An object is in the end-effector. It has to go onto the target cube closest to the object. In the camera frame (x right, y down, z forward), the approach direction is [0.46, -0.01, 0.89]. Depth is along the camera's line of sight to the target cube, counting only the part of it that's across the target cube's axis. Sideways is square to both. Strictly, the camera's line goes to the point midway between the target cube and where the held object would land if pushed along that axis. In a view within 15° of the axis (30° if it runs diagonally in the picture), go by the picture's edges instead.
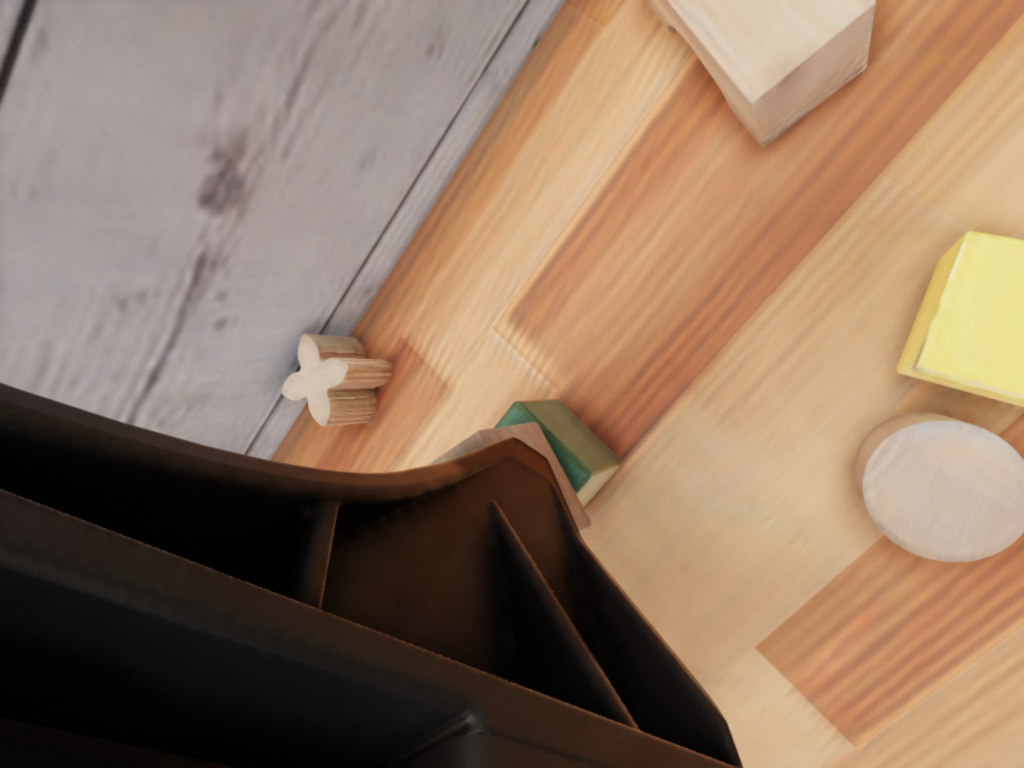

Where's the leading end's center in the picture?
(520, 497)
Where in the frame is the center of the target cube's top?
(520, 473)
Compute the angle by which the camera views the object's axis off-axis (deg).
29.8
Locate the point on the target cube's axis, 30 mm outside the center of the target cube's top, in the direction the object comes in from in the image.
(462, 492)
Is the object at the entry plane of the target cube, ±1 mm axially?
no
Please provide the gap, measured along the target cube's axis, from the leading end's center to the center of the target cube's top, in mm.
5.6
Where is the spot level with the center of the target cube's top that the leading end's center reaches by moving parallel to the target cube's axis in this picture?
(529, 493)
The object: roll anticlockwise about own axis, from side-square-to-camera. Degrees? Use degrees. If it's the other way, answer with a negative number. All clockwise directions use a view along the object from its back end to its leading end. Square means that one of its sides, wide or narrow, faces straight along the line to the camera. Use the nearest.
7.9
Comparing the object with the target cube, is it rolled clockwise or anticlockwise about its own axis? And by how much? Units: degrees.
17.4 degrees clockwise
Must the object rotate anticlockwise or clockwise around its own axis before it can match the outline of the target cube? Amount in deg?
17.4 degrees anticlockwise
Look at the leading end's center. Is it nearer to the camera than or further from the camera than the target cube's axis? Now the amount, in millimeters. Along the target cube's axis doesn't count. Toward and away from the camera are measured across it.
0.5 mm nearer
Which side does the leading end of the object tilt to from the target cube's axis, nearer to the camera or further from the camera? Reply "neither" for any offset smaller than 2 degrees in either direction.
neither
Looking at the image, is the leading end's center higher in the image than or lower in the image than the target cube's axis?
lower
